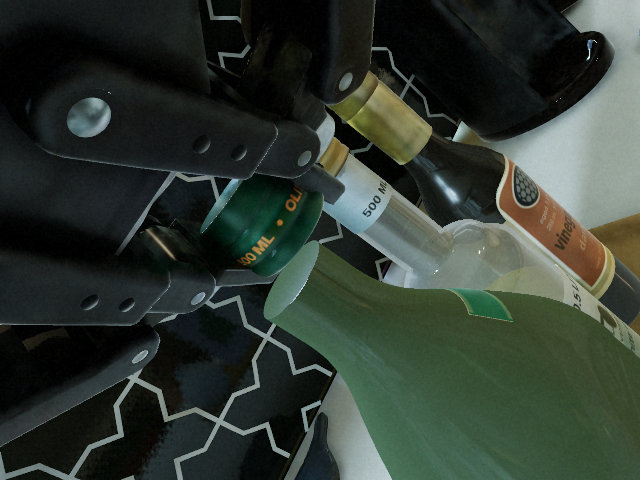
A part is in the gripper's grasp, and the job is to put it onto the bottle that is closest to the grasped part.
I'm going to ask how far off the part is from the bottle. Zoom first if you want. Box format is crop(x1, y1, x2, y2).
crop(160, 110, 430, 380)
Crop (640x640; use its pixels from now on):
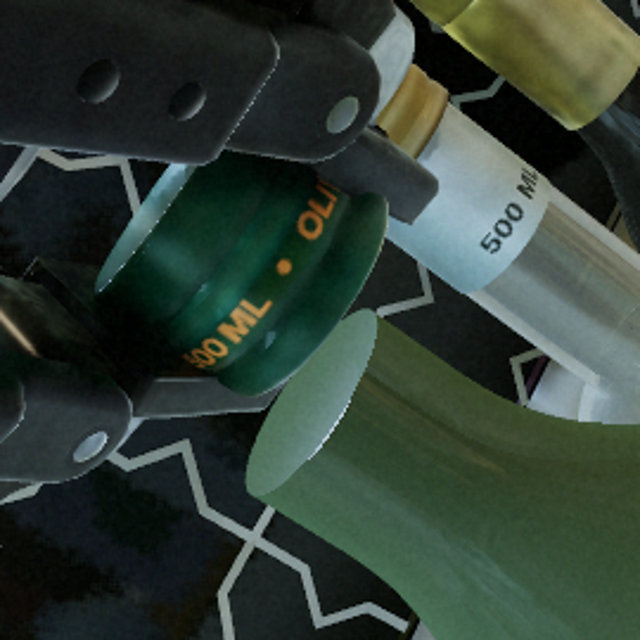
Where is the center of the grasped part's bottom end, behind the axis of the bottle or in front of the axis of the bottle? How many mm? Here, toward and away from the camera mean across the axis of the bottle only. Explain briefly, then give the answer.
Leading end at (316, 298), bottle at (309, 399)
Gap along the axis ≈ 3.1 mm
Pushed straight on, it lands at (335, 311)
Its miss has a component of 27.7 px away from the viewer
Scale that way ≈ 2.22 px/mm
Offset = 27.7 / 2.22 = 12.5 mm
So: 12.5 mm behind
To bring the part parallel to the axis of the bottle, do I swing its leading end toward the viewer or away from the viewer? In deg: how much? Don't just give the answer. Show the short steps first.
If it were straight, the part would be seen about 76° from end-on
It's seen about 75° from end-on
Its back end leans 76 - 75 = 1° toward the viewer, so its leading end points away from the viewer
So: 1° toward
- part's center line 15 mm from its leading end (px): (219, 230)
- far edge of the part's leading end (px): (289, 285)
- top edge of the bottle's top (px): (371, 308)
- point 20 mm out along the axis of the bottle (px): (163, 304)
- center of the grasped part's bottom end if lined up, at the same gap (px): (287, 385)
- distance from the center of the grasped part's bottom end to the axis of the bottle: 16.4 mm
